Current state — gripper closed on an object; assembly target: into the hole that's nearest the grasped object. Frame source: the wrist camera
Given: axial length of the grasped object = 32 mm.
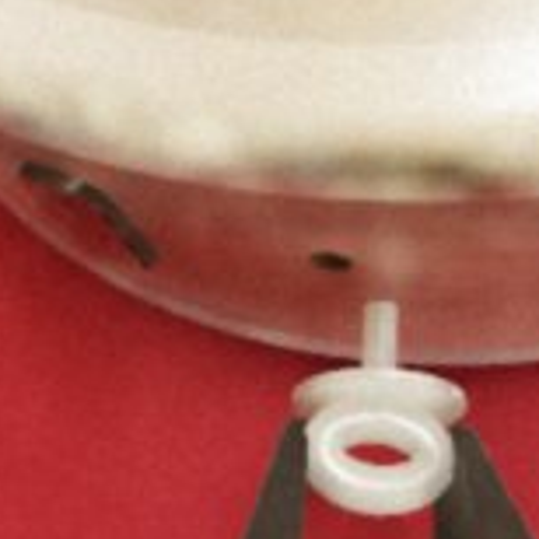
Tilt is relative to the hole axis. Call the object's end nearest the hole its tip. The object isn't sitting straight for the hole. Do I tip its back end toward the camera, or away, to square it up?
Away

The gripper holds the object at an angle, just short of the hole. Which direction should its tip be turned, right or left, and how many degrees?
Right, 5 degrees

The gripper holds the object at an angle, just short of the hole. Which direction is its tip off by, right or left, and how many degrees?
Left, 5 degrees

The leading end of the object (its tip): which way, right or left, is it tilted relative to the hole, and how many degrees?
Left, 5°

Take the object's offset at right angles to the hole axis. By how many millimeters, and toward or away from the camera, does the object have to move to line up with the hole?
9 mm toward the camera.

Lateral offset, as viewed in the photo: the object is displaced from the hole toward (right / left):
Right

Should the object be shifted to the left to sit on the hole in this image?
Yes
